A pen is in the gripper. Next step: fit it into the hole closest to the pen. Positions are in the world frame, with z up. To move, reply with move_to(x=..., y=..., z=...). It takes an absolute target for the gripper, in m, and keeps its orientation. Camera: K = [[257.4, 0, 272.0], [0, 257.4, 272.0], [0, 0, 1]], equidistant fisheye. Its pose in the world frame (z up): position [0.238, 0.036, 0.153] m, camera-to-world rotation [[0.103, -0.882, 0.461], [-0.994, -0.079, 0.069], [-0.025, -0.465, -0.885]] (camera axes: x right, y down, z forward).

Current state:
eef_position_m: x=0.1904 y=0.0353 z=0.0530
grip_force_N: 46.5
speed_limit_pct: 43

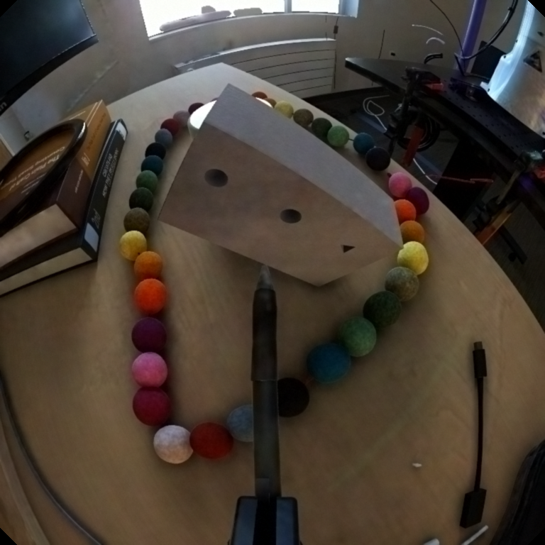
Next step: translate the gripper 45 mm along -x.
move_to(x=0.1454, y=0.0353, z=0.0530)
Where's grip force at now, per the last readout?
46.5 N
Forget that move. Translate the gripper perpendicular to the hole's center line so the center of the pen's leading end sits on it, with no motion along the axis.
move_to(x=0.1904, y=0.0257, z=0.0527)
